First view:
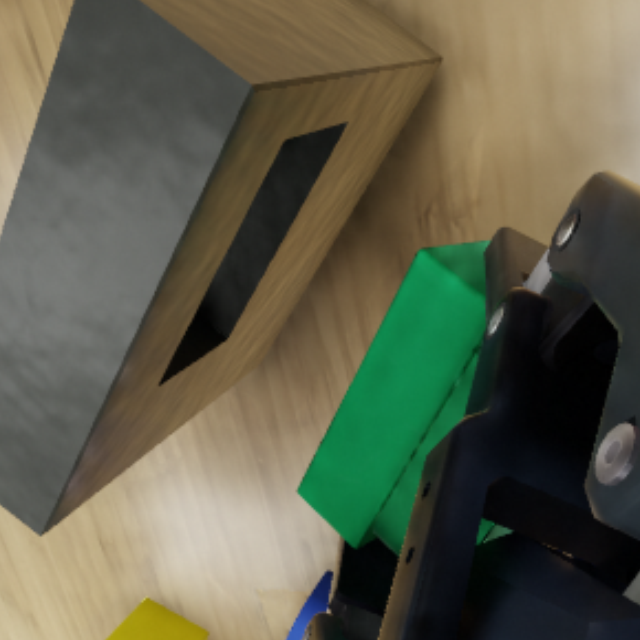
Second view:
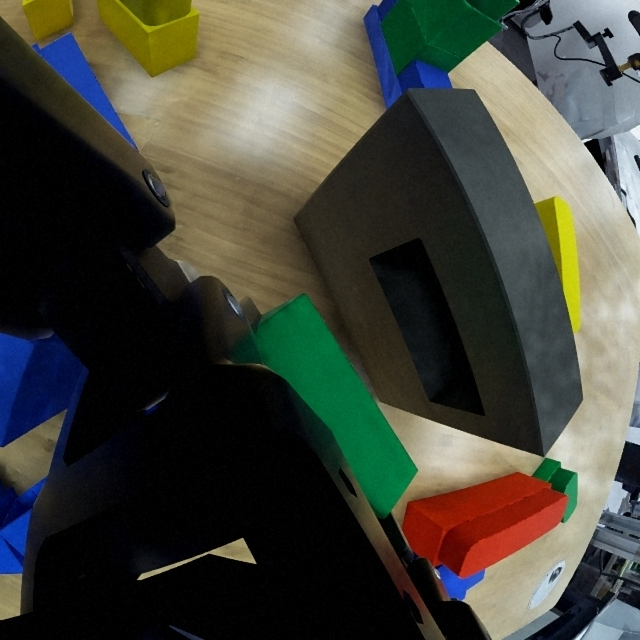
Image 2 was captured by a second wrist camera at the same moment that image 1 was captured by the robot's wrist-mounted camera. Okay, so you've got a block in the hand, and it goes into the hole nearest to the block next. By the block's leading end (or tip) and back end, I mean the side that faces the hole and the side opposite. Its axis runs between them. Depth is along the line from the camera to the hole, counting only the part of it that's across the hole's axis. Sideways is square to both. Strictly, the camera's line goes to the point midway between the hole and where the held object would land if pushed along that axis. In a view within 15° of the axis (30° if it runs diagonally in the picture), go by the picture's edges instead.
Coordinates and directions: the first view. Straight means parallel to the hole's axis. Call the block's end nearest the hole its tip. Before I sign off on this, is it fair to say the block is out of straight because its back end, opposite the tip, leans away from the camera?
No

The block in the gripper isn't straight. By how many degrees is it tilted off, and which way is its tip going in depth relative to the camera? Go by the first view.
19°, tip away from the camera

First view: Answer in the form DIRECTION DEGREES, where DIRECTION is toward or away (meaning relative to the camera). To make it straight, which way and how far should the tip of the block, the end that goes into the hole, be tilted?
toward 19

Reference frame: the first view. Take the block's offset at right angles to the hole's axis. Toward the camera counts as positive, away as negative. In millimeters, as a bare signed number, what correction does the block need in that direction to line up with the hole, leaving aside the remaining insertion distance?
-1

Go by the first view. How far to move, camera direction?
1 mm away from the camera.

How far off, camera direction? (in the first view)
1 mm too close to the camera.
